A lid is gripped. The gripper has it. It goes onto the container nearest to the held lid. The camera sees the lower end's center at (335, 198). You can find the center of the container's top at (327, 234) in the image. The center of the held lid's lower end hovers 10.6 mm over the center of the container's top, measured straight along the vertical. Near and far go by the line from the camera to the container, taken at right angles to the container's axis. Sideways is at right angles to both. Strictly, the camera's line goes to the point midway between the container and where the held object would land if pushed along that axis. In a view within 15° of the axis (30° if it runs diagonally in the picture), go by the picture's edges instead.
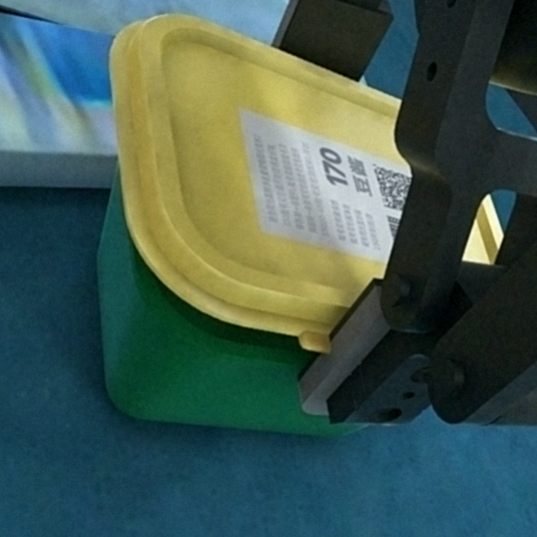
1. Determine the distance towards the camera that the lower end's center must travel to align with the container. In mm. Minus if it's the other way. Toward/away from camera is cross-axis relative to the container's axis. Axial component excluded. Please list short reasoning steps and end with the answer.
Lower end at (335, 198), container at (327, 234)
Gap along the axis ≈ 10.6 mm
Pushed straight on, it lands at (310, 228)
Its miss has a component of 6.7 px closer to the camera
Scale that way ≈ 2.76 px/mm
Offset = 6.7 / 2.76 = 2.4 mm
Answer: -2.4

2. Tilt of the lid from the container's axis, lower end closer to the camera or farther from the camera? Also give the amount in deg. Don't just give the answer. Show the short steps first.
If it were straight, the lid would be seen about 54° from end-on
It's seen about 55° from end-on
Its top leans 55 - 54 = 1° farther from the camera, so its lower end points closer to the camera
Answer: Closer, 1°

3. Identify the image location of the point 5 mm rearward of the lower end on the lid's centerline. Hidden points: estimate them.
(347, 183)

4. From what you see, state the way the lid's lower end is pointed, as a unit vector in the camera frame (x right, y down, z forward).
[-0.54, 0.50, 0.68]
